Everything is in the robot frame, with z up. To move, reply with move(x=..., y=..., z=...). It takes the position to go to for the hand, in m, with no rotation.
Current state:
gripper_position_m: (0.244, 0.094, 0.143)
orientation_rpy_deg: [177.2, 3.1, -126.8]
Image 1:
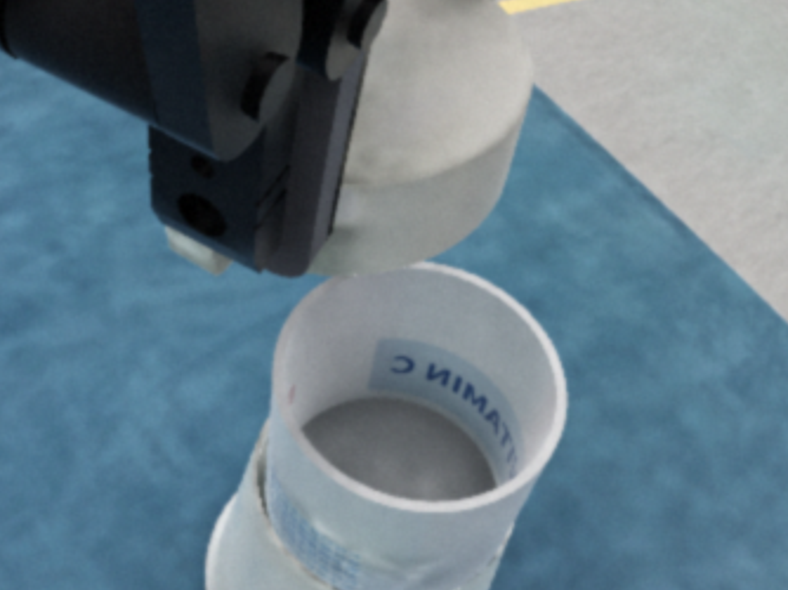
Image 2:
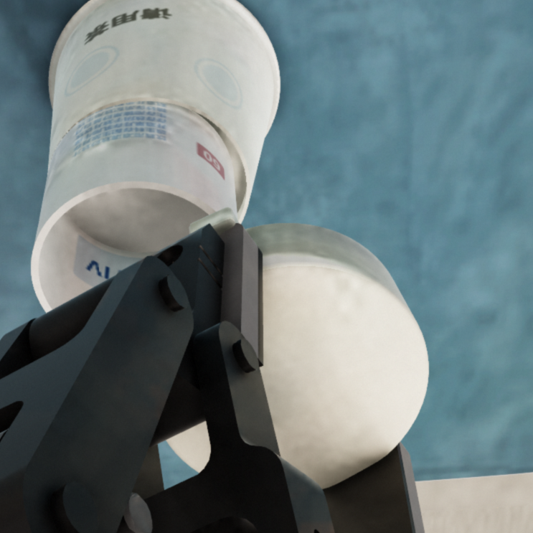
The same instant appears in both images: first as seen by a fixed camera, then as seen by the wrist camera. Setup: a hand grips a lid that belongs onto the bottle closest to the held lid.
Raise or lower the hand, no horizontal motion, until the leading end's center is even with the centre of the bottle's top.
move(x=0.244, y=0.094, z=0.118)
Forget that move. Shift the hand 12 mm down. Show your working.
Now at (0.244, 0.094, 0.143)
Move by (0.000, 0.000, -0.012)
x: 0.244 + 0.000 = 0.244
y: 0.094 + 0.000 = 0.094
z: 0.143 - 0.012 = 0.131
Answer: move(x=0.244, y=0.094, z=0.131)
